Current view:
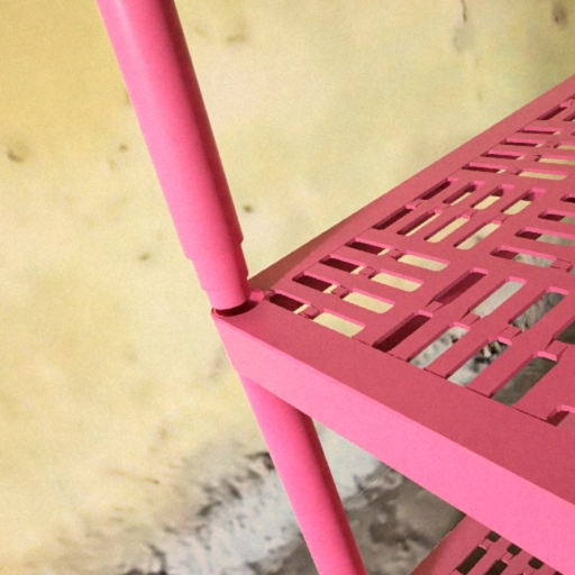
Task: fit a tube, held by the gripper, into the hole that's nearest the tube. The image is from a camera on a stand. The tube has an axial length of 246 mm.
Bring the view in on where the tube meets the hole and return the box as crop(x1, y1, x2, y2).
crop(30, 120, 270, 360)
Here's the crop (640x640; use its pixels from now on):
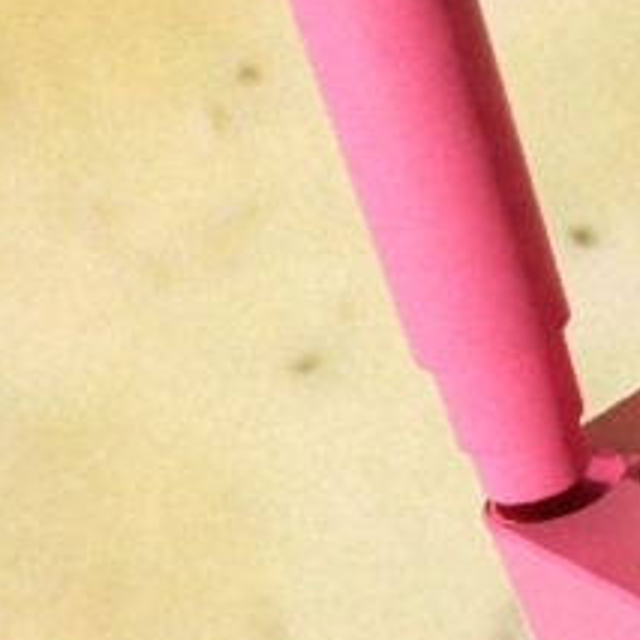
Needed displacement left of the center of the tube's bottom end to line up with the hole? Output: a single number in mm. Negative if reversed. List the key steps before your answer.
Lower end at (535, 472), hole at (559, 484)
Gap along the axis ≈ 3.7 mm
Pushed straight in, it lands at (543, 491)
Its miss has a component of 17.7 px left
Scale that way ≈ 6.4 px/mm
Offset = 17.7 / 6.4 = 2.8 mm
Final answer: -2.8
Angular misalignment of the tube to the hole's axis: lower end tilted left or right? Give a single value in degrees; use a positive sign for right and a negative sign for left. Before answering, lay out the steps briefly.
Lower end at (535, 472)
50 mm back along its center line: (439, 175)
If it were straight, that would be at (421, 181)
The difference has a component of 19.1 px right
At about 7.07 px/mm, that's 19.1 / 7.07 = 2.7 mm
Its back end leans asin(2.7 / 50) = 3° that way, so its lower end points left
Final answer: -3
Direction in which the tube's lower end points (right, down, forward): [0.23, 0.85, 0.47]
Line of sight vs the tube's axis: 63 degrees
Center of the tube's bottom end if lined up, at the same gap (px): (551, 465)
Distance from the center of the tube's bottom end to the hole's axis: 2.8 mm
